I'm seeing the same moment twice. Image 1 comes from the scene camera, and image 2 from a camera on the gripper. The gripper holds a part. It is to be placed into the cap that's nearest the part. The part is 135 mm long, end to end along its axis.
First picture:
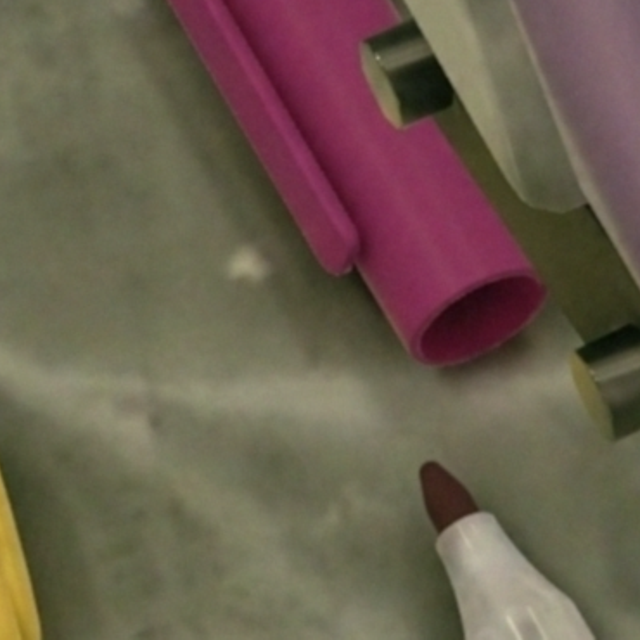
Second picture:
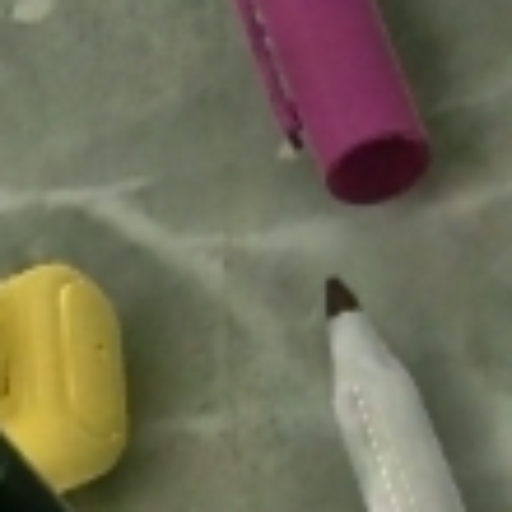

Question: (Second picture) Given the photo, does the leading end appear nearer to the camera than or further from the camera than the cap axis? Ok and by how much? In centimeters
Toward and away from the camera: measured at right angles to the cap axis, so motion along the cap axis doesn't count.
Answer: further, 0.27 cm
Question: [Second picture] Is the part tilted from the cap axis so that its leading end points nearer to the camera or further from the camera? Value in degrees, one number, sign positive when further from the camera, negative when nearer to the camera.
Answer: -1
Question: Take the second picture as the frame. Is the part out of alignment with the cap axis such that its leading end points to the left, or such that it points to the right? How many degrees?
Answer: 0 degrees
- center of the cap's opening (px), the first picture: (480, 318)
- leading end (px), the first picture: (425, 463)
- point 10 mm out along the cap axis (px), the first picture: (549, 435)
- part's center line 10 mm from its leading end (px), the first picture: (494, 584)
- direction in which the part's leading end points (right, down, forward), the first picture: [-0.46, -0.77, 0.44]
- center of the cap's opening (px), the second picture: (379, 169)
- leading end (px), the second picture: (331, 278)
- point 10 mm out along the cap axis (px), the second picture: (409, 248)
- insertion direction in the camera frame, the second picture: [-0.27, -0.81, 0.52]
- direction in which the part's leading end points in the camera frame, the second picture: [-0.28, -0.82, 0.50]
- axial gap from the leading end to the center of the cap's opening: 0.81 cm
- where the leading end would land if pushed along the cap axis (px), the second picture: (308, 214)
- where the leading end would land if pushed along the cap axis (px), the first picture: (370, 367)
